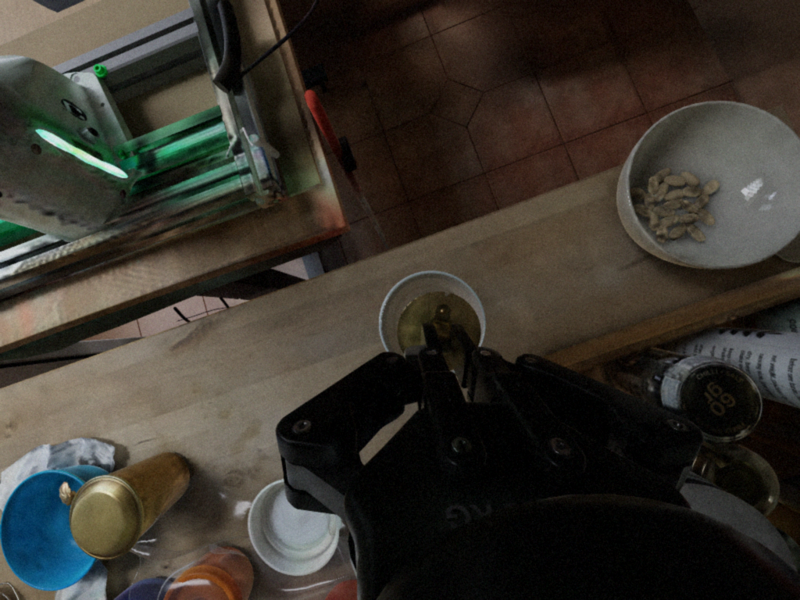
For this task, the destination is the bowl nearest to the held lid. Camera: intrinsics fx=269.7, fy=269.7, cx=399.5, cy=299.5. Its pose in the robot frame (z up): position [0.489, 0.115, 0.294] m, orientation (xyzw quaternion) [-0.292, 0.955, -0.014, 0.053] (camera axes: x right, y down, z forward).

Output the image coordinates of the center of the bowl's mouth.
(431, 323)

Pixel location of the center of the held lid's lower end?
(438, 332)

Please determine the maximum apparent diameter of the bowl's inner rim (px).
102

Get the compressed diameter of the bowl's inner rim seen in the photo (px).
100

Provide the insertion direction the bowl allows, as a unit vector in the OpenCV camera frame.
[0.09, 0.06, 0.99]

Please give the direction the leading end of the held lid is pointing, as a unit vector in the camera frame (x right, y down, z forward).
[0.08, -0.15, 0.99]

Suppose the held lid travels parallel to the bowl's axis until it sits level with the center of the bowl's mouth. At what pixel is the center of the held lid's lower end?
(436, 330)

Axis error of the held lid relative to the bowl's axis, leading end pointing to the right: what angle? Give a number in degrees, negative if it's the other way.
-1

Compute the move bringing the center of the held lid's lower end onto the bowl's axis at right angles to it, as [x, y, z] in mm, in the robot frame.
[6.1, -2.0, 0.0]

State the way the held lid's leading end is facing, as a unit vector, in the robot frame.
[0.13, -0.17, -0.98]

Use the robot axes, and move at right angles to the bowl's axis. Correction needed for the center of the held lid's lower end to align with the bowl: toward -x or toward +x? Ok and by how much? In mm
6.1 mm +x

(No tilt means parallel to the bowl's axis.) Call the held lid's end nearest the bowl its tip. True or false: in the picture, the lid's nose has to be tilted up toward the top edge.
False

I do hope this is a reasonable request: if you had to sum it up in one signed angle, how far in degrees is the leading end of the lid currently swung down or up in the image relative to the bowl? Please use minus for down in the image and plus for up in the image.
+12°

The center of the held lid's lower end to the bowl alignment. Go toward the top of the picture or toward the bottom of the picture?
up
